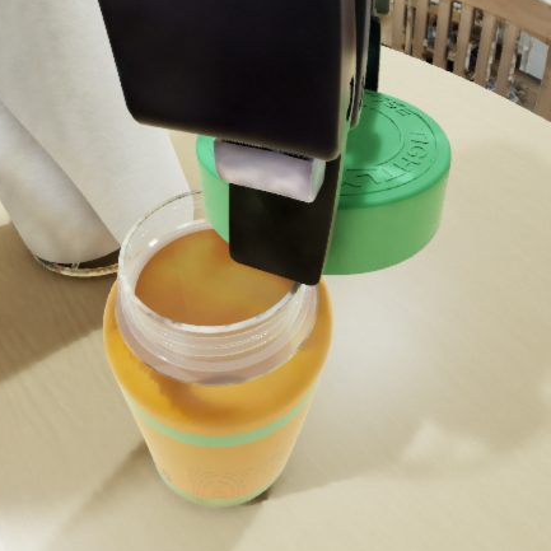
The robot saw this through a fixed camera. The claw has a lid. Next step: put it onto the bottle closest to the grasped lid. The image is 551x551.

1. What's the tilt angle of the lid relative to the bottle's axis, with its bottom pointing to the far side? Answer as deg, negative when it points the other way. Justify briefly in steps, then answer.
If it were straight, the lid would be seen about 50° from end-on
It's seen about 58° from end-on
Its upper end leans 58 - 50 = 8° to the far side, so its bottom points to the near side
Answer: -8
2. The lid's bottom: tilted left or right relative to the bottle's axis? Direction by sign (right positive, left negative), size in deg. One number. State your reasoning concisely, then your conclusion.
Bottom at (323, 189)
10 mm back along its center line: (323, 157)
If it were straight, that would be at (325, 160)
The difference has a component of 1.4 px left
At about 3.54 px/mm, that's 1.4 / 3.54 = 0.4 mm
Its upper end leans asin(0.4 / 10) = 2° that way, so its bottom points right
Answer: 2
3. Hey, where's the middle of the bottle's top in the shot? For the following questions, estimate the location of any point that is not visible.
(213, 249)
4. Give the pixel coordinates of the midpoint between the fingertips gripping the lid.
(315, 198)
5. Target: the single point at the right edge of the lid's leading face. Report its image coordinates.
(436, 187)
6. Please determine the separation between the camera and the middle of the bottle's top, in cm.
14.5 cm
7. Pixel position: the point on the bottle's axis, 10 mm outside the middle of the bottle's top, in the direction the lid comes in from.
(210, 226)
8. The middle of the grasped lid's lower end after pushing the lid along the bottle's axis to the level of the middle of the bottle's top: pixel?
(317, 241)
